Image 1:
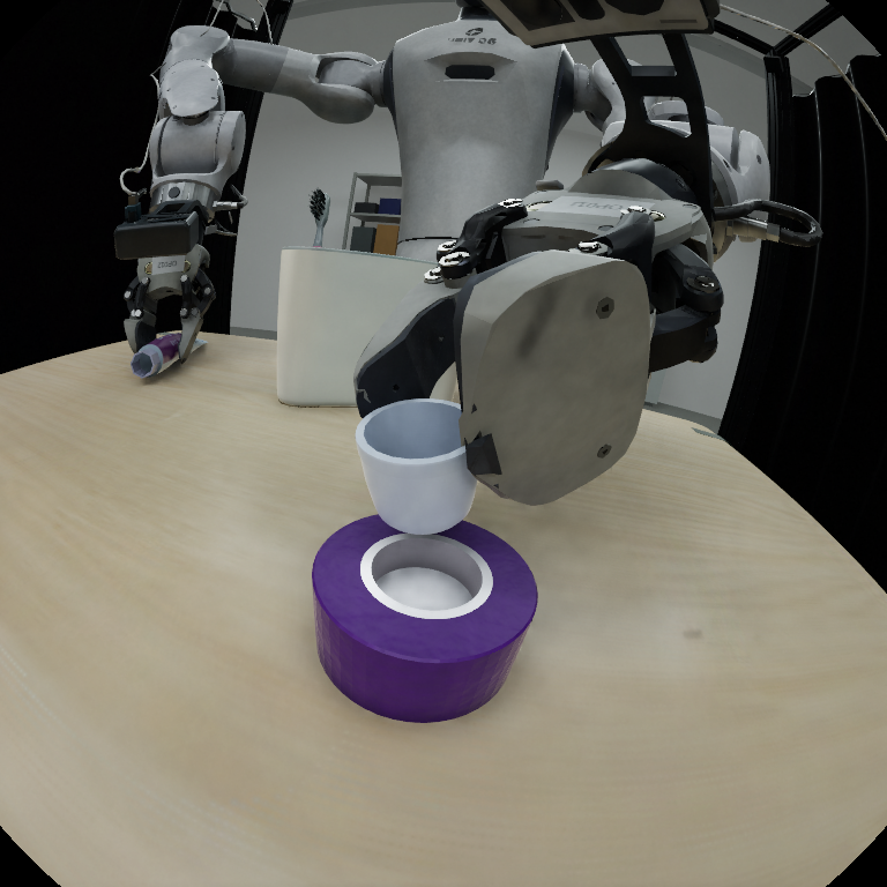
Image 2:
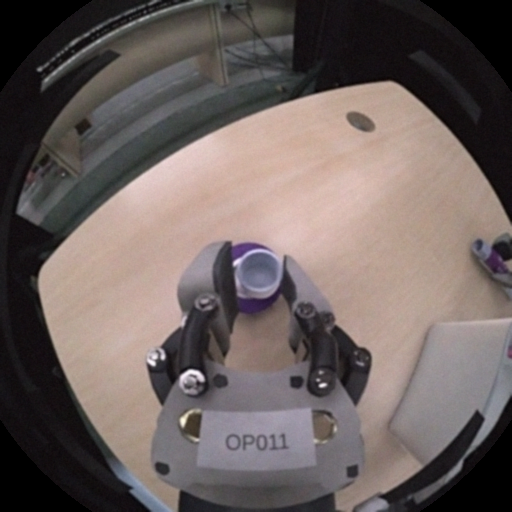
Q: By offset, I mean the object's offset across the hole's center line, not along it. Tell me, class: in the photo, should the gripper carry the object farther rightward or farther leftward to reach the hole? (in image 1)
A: It should carry it farther rightward.
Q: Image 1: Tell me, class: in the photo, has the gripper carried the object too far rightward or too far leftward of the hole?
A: It has carried it too far leftward.
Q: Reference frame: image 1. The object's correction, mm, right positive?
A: 3.5 mm
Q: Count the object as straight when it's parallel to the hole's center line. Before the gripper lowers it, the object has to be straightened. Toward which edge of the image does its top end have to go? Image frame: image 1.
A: Right
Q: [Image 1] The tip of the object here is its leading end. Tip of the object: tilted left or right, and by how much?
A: Right by 9°
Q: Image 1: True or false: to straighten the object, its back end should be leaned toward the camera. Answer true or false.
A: false
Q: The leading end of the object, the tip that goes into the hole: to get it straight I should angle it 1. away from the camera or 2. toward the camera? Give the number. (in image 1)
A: 2
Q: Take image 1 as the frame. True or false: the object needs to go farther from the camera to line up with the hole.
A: False
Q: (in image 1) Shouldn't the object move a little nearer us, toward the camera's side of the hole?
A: Yes
